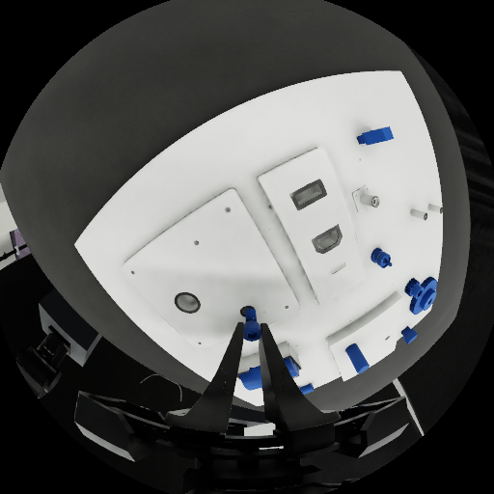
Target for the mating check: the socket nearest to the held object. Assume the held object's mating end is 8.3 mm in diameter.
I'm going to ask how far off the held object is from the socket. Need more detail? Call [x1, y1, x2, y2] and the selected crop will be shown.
[200, 280, 300, 380]
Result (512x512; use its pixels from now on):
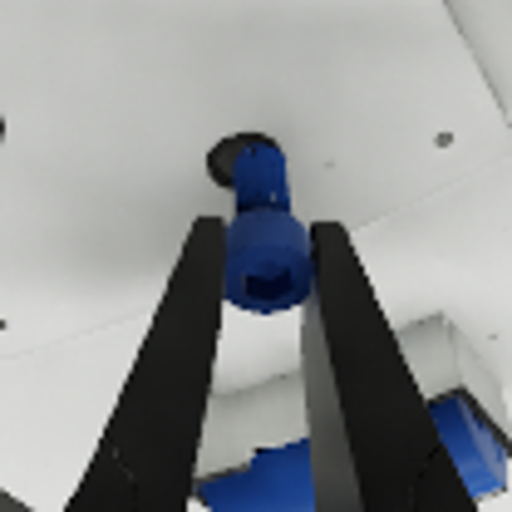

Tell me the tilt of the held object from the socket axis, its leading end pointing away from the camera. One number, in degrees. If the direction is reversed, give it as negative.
8

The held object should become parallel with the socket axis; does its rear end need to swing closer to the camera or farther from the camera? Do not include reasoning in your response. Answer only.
Farther

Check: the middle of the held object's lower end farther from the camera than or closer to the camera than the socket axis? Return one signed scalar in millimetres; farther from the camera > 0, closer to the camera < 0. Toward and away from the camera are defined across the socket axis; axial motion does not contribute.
0

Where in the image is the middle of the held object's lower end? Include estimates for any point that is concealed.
(259, 163)

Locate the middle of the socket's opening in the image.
(245, 163)

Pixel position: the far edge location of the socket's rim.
(247, 183)

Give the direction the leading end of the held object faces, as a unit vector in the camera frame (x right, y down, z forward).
[-0.03, -0.23, 0.97]

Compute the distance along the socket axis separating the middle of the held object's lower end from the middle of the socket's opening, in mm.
1 mm

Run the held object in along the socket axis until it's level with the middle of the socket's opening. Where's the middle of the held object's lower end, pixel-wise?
(259, 159)
